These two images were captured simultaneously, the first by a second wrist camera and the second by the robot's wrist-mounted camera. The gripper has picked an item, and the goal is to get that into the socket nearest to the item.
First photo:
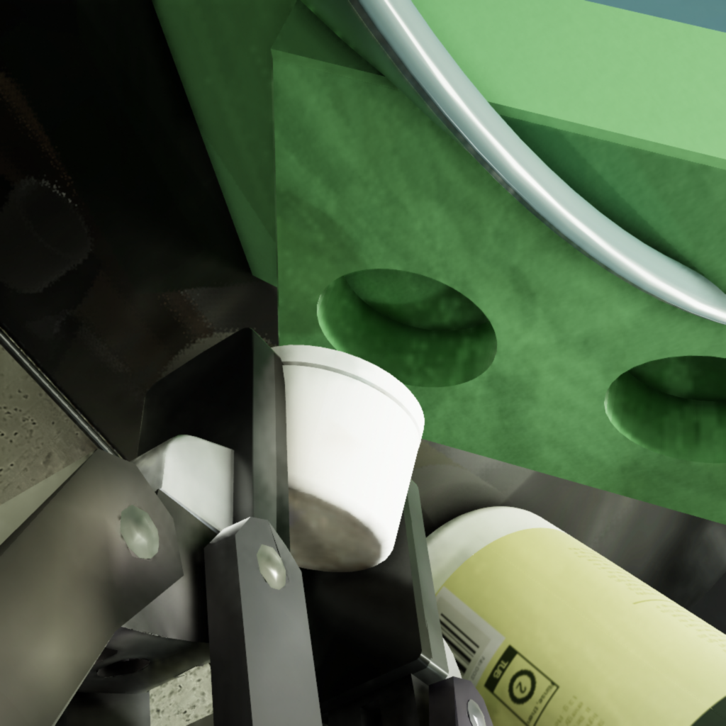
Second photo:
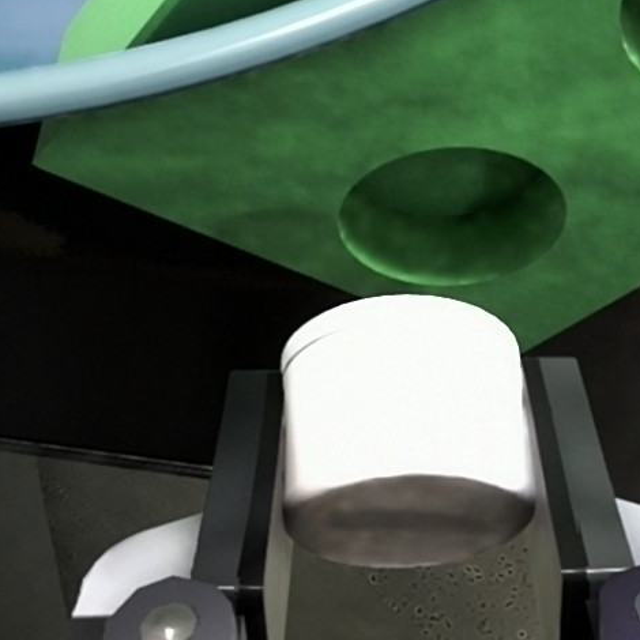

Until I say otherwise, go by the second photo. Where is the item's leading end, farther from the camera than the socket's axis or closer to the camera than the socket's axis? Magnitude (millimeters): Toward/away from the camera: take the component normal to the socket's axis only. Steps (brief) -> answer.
The second photo: leading end at (400, 359), socket at (452, 222)
The first photo: leading end at (330, 402), socket at (405, 332)
Let g be the gap along the axis, d the offset away from the second photo's camera, and s the offset to the right in the second photo
s ≈ -8.4 mm
In the second photo it looks 17.6 mm out along the axis: 0.8 g + 0.59 d + 0.02 s = 17.6
In the first photo it looks -8.0 mm across the axis (right is positive): -0.68 d + 0.73 s = -8.0
Solving: g = 20.2 mm, d = 2.7 mm
Answer: 2.7 mm farther
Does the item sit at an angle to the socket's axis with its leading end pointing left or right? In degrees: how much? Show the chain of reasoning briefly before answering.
Leading end at (400, 359)
20 mm back along its center line: (408, 506)
If it were straight, that would be at (406, 506)
The difference has a component of 2.0 px right
At about 8.3 px/mm, that's 2.0 / 8.3 = 0.2 mm
Its tail end leans asin(0.2 / 20) = 1° that way, so its leading end points left
Answer: 1 degree left
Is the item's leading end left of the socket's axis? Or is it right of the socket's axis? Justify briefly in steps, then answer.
Leading end at (400, 359), socket at (452, 222)
Gap along the axis ≈ 20.1 mm
Pushed straight in, it lands at (395, 237)
Its miss has a component of 58.5 px left
Scale that way ≈ 6.93 px/mm
Offset = 58.5 / 6.93 = 8.4 mm
Answer: Left
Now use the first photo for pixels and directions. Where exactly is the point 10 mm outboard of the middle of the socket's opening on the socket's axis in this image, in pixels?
(390, 378)
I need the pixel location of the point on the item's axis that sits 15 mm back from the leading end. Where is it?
(302, 485)
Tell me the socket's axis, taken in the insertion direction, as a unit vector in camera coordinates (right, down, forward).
[0.27, -0.80, 0.54]
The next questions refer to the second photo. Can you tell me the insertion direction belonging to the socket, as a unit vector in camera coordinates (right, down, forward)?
[-0.04, -0.79, 0.61]
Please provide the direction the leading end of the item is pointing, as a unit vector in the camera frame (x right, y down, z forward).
[-0.05, -0.78, 0.62]
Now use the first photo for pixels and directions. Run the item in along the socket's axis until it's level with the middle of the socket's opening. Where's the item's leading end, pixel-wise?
(364, 306)
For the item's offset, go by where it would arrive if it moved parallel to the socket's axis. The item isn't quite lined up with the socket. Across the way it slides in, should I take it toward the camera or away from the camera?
away
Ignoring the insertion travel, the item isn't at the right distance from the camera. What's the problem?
It's too close to the camera.
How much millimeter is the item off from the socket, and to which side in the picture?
8.1 mm to the left
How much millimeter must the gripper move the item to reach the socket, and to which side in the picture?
8.1 mm to the right
